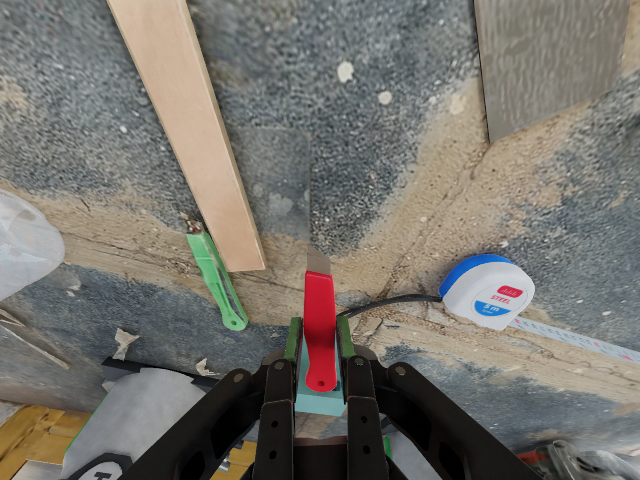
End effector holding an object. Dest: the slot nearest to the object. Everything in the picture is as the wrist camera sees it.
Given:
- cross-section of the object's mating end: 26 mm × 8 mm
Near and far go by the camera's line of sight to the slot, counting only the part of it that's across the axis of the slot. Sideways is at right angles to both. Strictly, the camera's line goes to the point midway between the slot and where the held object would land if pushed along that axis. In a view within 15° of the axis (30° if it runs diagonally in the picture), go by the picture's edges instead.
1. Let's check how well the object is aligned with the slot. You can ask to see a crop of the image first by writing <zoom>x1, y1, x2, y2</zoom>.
<zoom>240, 290, 400, 450</zoom>
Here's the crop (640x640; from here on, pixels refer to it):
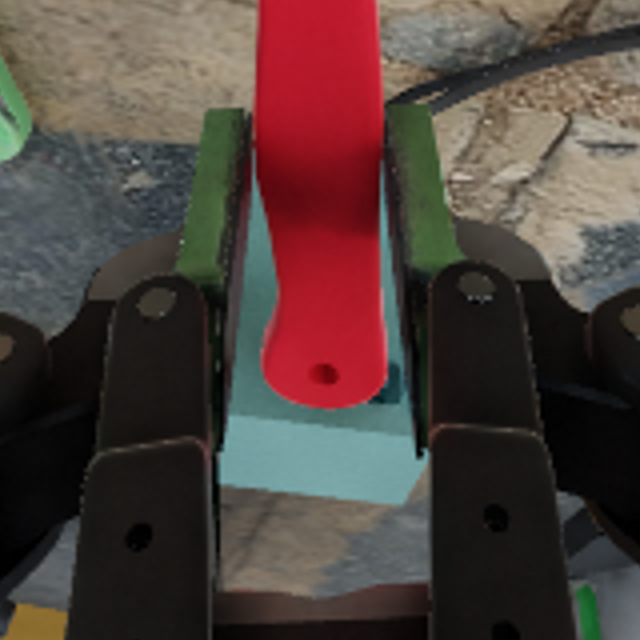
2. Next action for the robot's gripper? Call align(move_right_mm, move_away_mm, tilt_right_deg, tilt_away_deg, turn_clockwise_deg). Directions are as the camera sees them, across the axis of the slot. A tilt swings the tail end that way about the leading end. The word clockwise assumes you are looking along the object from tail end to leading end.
align(2.4, 11.6, 13, 1, -2)
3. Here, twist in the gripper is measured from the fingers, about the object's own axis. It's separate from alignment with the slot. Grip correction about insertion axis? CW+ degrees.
-5°
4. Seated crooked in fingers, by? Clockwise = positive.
+5°
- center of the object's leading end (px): (325, 392)
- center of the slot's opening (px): (344, 376)
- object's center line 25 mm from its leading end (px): (322, 321)
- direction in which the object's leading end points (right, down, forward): [0.02, 0.89, 0.46]
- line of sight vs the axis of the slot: 27 degrees
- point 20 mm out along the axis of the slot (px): (363, 332)
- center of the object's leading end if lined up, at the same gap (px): (356, 347)
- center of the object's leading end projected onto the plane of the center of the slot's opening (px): (313, 420)
